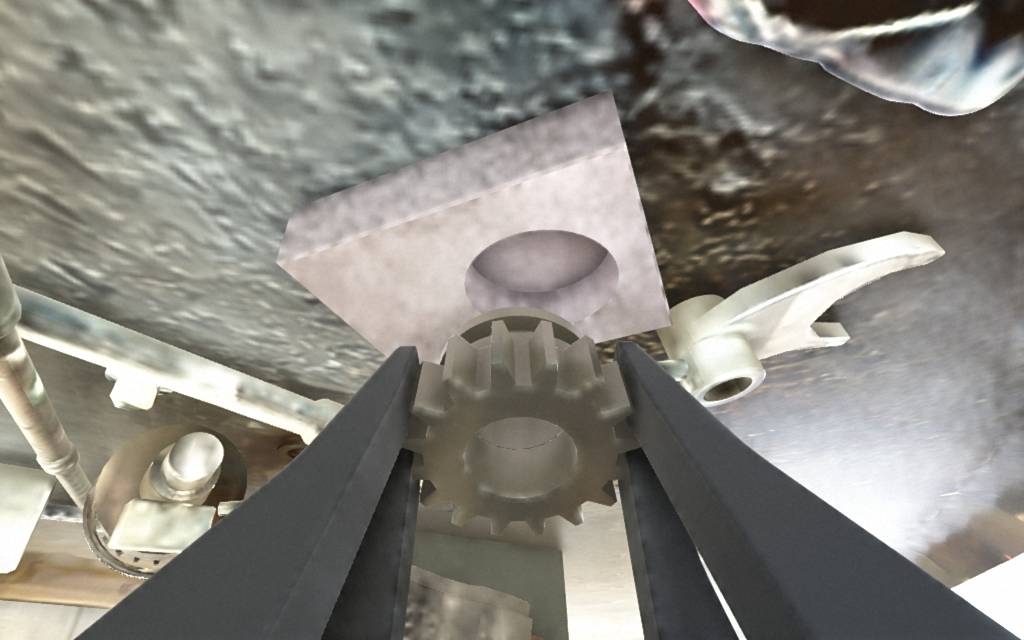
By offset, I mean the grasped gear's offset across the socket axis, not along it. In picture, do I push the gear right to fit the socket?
Yes
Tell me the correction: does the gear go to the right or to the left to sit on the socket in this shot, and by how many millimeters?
To the right, 5.9 millimeters
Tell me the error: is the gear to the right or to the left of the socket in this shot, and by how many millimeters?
To the left, 5.9 millimeters
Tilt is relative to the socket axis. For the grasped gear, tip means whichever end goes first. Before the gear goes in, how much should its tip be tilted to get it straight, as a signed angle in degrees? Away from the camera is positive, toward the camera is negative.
-21.9°
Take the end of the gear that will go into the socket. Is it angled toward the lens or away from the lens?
Away from the lens
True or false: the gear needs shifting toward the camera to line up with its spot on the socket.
True
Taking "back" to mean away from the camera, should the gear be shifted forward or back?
forward
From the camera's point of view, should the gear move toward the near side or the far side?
Toward the near side.
